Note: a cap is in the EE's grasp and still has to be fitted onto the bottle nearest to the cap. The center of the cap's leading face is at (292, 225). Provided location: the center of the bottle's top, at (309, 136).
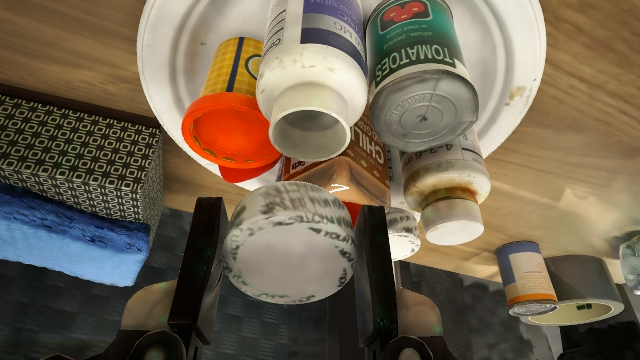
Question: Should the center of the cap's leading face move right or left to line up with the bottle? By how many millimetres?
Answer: Right, 4.2 mm
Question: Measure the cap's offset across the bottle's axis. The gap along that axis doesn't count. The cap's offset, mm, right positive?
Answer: -4.2 mm
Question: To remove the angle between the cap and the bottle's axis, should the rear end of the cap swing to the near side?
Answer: No
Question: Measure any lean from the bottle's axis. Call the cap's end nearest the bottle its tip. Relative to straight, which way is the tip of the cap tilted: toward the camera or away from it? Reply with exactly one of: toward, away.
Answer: away
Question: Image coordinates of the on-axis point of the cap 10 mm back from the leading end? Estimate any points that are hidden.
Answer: (290, 247)
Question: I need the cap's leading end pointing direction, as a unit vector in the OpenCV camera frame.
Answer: [-0.02, -0.59, 0.81]
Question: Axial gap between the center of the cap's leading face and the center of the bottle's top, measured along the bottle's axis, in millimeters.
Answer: 38.1 mm
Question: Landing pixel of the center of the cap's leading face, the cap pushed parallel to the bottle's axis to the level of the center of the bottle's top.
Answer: (298, 136)
